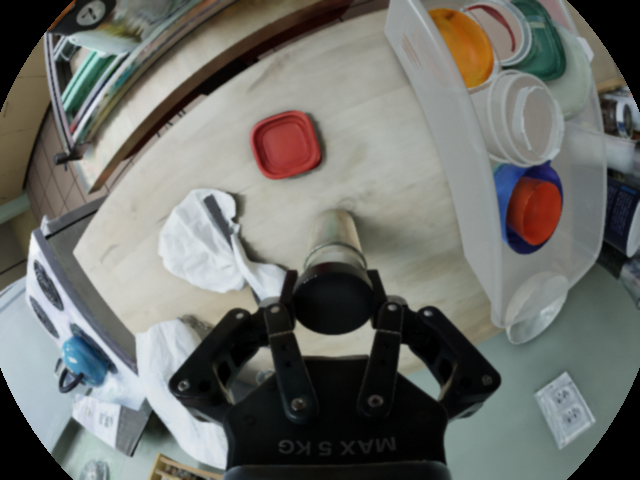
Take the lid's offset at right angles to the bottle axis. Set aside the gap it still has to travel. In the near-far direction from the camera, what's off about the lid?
It's too near the camera.
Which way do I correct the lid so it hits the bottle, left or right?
right
